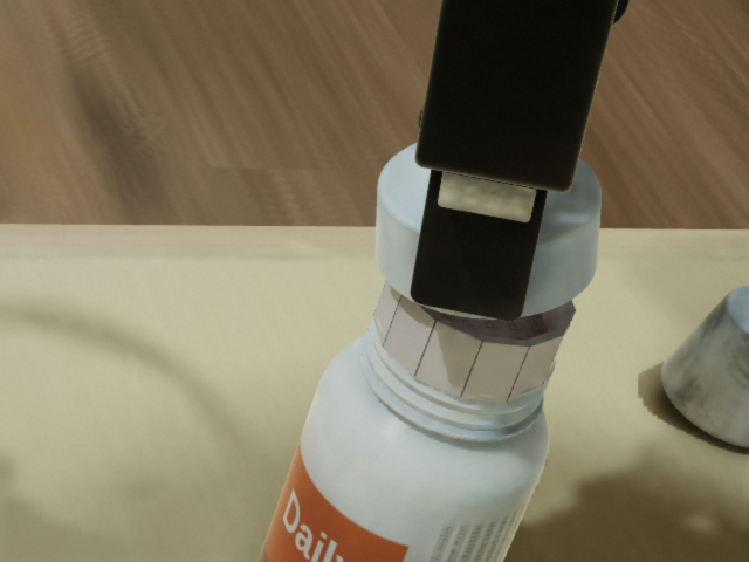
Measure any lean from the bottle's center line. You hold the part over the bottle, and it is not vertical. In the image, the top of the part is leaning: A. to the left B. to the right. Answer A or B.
A

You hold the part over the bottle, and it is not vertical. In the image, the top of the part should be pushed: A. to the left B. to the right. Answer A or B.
B

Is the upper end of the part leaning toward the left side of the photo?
Yes

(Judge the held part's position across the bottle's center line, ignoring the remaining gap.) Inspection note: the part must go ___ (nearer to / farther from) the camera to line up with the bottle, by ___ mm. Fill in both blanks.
Farther from, 0.8 mm

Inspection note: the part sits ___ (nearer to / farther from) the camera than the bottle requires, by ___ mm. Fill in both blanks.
Nearer to, 0.8 mm

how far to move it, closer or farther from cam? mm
farther, 0.8 mm

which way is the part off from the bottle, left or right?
left
